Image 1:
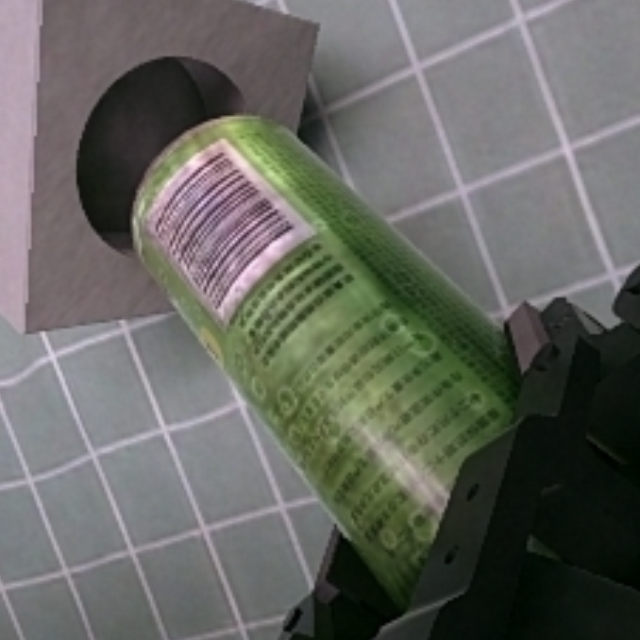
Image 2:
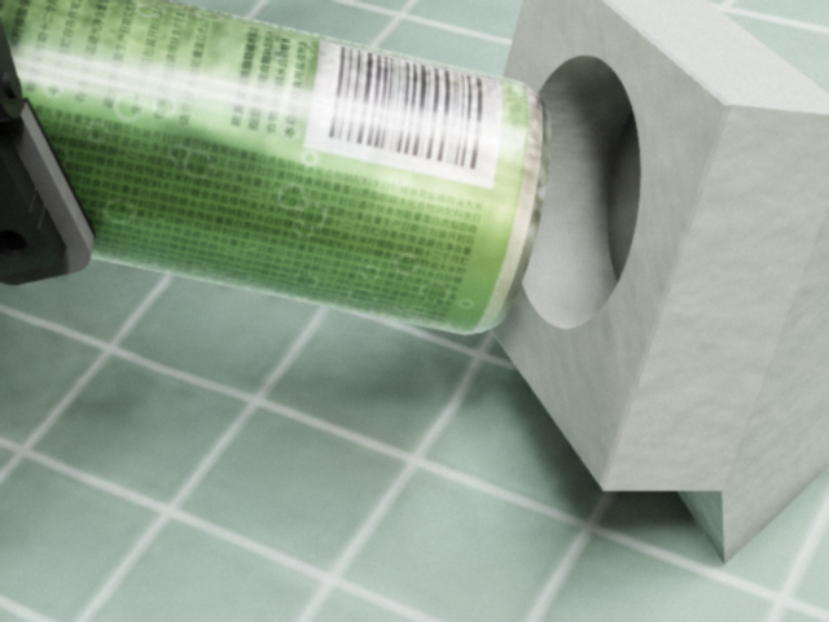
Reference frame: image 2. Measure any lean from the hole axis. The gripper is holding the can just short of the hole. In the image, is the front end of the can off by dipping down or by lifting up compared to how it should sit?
down
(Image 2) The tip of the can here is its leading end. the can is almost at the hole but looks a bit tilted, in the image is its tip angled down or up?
its tip is angled down.
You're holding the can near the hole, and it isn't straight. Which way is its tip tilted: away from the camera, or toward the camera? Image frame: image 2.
toward
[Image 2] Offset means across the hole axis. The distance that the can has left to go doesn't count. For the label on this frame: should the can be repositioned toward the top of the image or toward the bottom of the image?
Top
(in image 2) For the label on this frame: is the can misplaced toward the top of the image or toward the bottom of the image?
Bottom
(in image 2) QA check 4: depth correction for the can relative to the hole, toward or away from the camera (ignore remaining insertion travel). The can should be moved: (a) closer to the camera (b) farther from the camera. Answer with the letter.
a
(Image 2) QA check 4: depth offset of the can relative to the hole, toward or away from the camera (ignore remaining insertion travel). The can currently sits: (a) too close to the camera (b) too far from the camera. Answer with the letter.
b
